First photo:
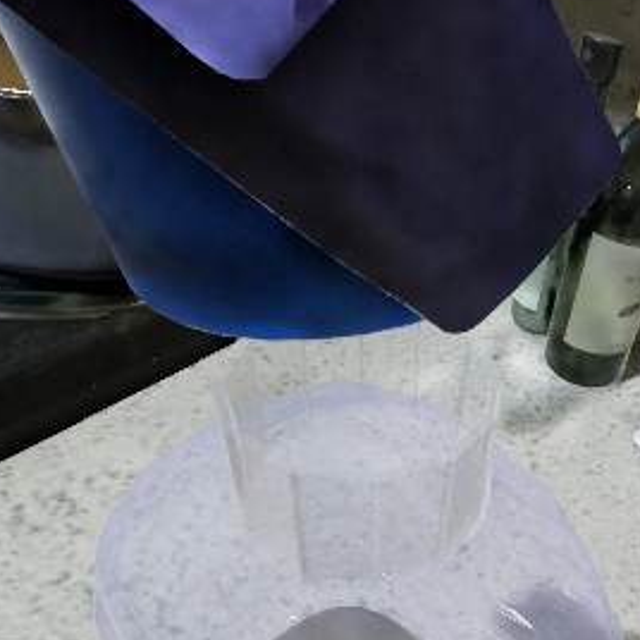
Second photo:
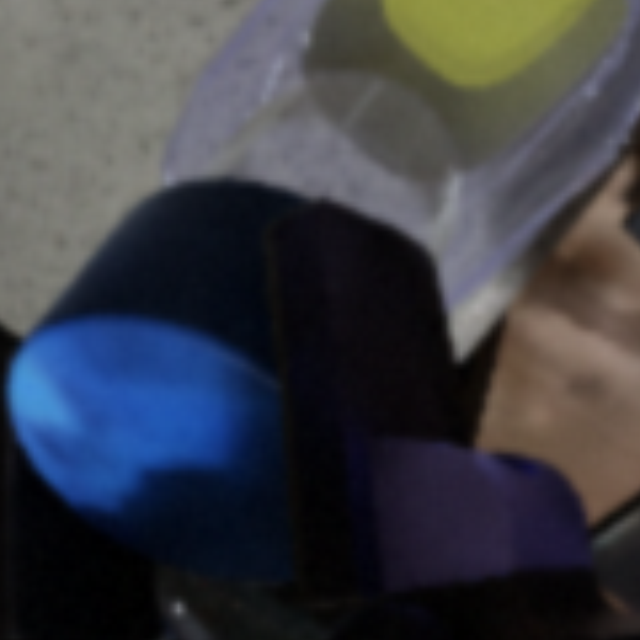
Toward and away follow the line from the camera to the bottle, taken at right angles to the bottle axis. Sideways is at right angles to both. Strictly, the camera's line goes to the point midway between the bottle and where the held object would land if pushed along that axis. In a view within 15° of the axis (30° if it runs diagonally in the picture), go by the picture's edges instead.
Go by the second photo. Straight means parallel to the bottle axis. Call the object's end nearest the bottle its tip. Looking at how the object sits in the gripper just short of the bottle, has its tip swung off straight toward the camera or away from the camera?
Its tip has swung 10° toward the camera.

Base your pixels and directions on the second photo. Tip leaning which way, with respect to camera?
Toward the camera.

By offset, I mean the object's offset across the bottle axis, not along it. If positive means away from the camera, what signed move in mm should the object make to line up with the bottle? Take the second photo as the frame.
-2.4 mm

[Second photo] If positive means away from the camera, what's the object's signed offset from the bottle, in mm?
+2.4 mm

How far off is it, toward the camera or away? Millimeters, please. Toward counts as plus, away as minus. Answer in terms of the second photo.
-2.4 mm
